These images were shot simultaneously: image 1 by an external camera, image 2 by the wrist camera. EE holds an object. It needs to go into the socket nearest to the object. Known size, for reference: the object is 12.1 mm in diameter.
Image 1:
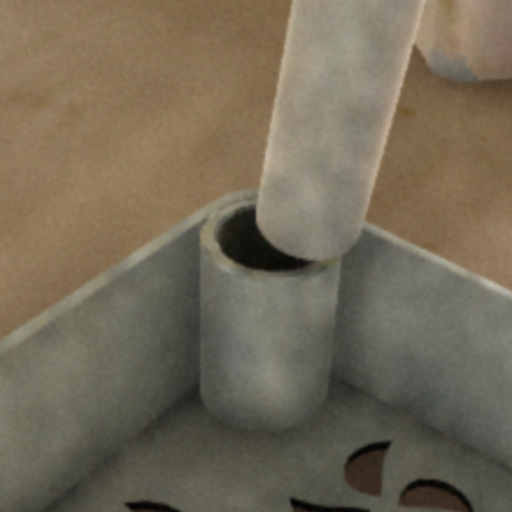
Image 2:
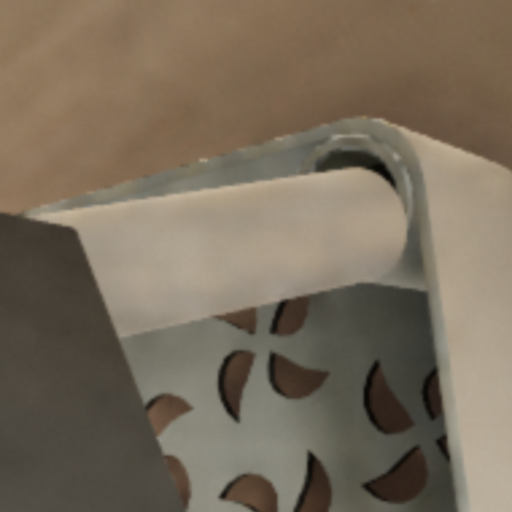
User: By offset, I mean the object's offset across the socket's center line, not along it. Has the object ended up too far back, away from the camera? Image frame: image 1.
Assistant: Yes
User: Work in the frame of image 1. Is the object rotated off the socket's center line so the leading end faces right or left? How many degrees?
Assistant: 5.4 degrees left
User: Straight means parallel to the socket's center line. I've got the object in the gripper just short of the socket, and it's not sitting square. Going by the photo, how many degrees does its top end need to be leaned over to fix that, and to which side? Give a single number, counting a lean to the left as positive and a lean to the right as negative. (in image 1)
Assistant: 5.4°
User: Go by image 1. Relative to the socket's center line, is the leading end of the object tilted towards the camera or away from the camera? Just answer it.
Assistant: Away
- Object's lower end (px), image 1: [308, 221]
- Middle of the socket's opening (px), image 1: [272, 236]
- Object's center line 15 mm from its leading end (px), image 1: [329, 131]
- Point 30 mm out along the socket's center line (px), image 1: [283, 2]
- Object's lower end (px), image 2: [361, 223]
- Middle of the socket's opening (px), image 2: [346, 205]
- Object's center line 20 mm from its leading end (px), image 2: [240, 246]
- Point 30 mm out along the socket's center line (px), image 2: [178, 169]
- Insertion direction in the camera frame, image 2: [0.66, 0.13, 0.74]
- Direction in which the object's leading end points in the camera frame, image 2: [0.72, -0.09, 0.69]
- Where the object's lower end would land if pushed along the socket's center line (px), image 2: [372, 226]
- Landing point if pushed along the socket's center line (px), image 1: [307, 235]
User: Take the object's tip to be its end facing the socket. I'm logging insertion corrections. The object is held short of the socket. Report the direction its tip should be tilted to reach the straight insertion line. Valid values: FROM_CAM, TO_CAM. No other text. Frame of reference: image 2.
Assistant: FROM_CAM
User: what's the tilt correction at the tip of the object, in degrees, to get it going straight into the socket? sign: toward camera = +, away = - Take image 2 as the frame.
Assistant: -2.3°
